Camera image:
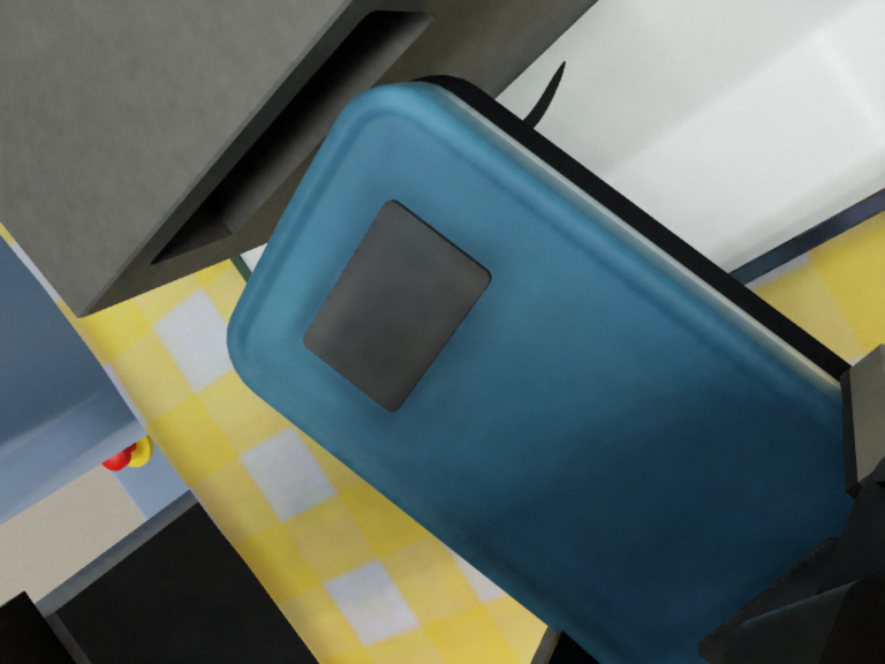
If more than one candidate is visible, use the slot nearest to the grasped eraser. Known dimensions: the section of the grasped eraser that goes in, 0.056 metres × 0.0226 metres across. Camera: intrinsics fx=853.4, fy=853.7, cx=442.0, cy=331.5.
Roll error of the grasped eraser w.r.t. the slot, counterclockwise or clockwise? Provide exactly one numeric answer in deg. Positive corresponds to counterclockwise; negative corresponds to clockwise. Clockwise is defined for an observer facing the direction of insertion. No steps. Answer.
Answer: -1
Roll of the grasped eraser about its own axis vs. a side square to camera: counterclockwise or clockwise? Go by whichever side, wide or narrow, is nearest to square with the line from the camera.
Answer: counterclockwise
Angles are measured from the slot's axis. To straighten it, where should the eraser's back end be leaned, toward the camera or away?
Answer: It should be leaned away from the camera.
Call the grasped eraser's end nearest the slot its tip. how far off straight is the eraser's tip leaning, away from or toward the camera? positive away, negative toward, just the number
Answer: +4°
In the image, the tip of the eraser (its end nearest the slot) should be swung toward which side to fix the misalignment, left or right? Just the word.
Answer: right
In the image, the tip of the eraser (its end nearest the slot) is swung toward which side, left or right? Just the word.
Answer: left
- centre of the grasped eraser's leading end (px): (312, 204)
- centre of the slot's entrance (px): (289, 143)
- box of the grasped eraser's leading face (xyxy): [215, 73, 410, 333]
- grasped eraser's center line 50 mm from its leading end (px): (569, 402)
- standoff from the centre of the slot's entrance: 9.5 mm
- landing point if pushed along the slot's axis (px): (273, 156)
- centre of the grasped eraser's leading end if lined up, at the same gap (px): (327, 191)
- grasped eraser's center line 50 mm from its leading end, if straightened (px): (512, 455)
